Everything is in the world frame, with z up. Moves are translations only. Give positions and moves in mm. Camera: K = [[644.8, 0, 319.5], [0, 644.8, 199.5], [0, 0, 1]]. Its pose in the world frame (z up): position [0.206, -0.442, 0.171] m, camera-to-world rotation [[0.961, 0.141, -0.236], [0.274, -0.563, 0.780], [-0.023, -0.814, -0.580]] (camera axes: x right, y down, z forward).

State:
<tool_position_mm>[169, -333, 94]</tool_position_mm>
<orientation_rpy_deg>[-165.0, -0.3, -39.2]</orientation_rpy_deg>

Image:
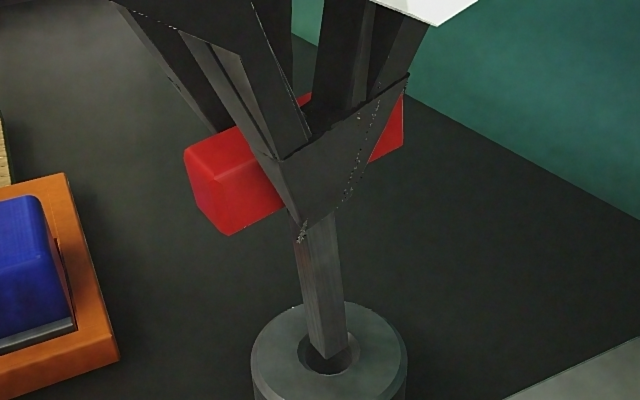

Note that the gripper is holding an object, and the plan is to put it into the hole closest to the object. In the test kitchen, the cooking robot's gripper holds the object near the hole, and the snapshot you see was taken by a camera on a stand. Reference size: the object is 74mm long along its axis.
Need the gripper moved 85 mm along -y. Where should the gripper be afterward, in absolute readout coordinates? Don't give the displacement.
[169, -418, 94]
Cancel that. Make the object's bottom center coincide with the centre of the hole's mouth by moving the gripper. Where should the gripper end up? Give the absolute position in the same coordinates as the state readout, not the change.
[168, -331, 89]
